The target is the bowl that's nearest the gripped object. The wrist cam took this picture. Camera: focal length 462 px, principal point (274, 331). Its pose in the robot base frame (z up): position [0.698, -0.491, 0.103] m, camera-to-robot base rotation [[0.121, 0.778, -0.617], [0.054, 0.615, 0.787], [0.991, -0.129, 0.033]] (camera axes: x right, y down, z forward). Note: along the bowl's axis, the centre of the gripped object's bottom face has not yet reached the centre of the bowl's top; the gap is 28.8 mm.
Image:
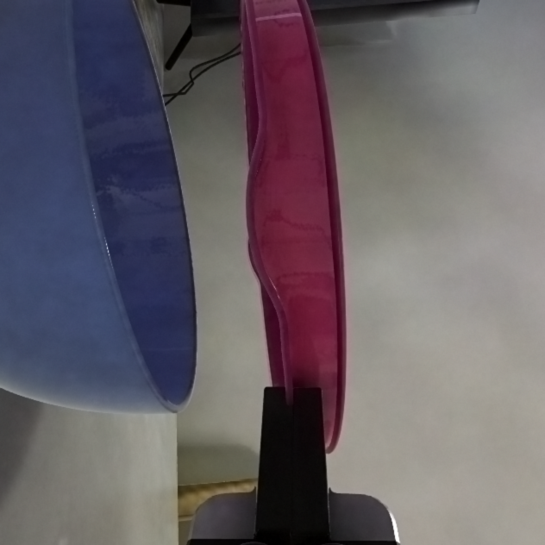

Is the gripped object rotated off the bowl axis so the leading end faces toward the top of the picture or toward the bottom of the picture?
Up
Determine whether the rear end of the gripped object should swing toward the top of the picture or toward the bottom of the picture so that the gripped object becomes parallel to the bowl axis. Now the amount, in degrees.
Up, 2 deg
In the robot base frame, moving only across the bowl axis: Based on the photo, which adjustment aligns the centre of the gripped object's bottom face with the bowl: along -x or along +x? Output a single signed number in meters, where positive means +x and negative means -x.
-0.005
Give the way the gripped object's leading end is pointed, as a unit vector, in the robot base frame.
[-0.01, -0.02, -1.00]
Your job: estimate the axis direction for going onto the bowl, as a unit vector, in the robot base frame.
[0.00, 0.00, -1.00]
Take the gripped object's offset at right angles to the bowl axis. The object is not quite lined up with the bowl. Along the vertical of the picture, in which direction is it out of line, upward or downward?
Downward
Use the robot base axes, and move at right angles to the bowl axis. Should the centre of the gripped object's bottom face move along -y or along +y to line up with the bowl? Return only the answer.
-y
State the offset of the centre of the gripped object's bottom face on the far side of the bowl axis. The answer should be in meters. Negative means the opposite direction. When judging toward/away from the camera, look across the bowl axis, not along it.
+0.008
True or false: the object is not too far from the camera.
False
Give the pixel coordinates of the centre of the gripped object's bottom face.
(246, 245)
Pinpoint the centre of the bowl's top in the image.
(159, 202)
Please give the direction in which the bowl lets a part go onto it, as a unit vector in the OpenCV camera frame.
[-0.99, 0.13, -0.03]
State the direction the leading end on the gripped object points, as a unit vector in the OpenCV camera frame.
[-0.99, 0.10, -0.04]
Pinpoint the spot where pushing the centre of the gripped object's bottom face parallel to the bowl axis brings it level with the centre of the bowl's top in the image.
(172, 254)
